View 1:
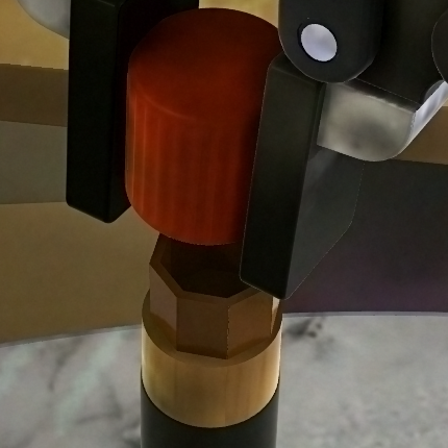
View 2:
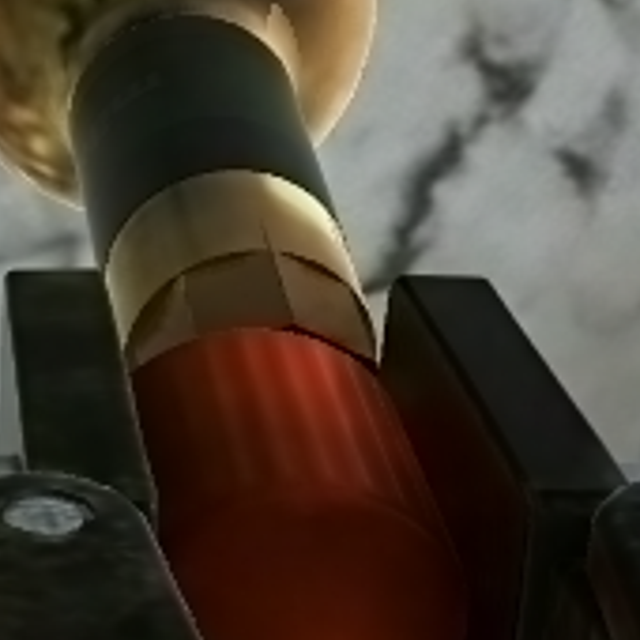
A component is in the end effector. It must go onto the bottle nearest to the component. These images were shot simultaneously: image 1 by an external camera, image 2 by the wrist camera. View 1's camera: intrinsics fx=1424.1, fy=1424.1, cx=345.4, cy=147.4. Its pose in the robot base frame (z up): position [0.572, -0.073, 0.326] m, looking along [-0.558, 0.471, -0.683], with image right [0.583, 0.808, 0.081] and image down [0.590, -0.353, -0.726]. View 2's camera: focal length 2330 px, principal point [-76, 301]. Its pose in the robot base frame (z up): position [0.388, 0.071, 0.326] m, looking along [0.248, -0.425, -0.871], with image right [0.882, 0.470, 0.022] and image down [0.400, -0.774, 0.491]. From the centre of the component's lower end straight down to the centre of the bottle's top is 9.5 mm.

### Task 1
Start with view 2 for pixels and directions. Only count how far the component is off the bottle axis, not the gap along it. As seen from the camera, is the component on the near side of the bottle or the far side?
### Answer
near

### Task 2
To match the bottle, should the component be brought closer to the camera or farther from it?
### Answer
Farther
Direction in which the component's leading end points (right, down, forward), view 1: [-0.08, 0.69, 0.72]
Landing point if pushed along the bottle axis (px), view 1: [206, 228]
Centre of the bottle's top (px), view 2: [272, 431]
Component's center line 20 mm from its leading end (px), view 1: [209, 75]
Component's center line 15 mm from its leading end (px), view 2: [280, 593]

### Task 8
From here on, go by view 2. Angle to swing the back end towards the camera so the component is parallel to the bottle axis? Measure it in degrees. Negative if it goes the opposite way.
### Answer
2.6

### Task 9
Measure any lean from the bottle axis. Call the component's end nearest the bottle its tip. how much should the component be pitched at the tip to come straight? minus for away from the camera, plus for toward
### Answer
-2.6°
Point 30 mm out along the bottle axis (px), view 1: [221, 93]
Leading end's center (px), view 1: [207, 181]
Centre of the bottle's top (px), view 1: [216, 254]
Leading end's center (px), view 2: [243, 460]
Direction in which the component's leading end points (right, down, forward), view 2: [-0.04, -0.53, 0.85]

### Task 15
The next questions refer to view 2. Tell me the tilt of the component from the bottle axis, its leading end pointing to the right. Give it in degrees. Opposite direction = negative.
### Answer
-0.5
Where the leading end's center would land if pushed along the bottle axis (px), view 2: [226, 391]
